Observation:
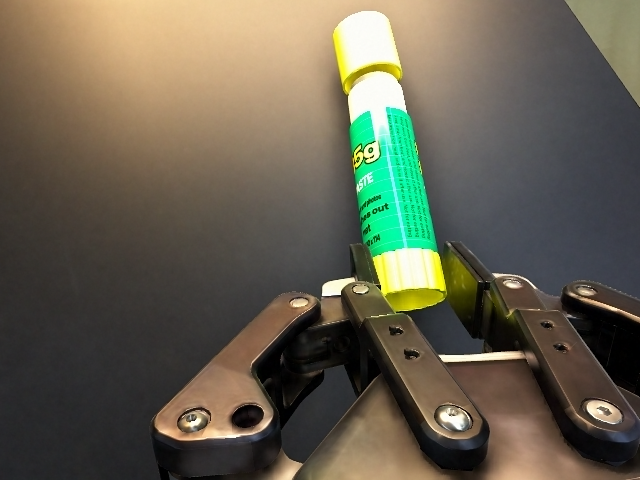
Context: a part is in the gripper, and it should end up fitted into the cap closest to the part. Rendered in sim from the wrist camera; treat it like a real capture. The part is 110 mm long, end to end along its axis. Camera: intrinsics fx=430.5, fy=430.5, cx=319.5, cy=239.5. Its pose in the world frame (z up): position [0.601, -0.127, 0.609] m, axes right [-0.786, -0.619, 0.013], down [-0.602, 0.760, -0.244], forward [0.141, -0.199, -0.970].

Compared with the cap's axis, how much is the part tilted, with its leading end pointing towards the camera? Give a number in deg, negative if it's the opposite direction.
-12
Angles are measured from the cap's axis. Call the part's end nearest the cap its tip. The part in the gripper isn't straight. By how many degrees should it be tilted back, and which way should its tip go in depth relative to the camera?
12°, tip toward the camera
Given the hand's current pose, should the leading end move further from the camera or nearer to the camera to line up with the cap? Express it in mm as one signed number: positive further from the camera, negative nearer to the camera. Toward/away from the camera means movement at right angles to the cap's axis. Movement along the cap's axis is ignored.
-1.5
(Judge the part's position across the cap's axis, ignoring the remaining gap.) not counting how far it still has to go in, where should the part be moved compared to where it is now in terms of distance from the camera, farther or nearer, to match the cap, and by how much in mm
nearer, 1.5 mm
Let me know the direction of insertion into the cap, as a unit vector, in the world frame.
[0.74, -0.67, 0.00]
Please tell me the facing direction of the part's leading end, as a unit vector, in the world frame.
[0.66, -0.73, -0.19]
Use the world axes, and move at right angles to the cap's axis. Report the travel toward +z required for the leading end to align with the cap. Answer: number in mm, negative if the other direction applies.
1.5
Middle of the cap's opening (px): (372, 81)
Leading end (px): (373, 89)
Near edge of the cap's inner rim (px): (368, 65)
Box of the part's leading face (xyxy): [349, 70, 398, 107]
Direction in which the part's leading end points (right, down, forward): [-0.07, -0.90, 0.43]
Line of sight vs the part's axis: 47 degrees
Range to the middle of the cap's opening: 23.1 cm
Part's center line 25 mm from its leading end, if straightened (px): (384, 134)
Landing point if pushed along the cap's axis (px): (372, 83)
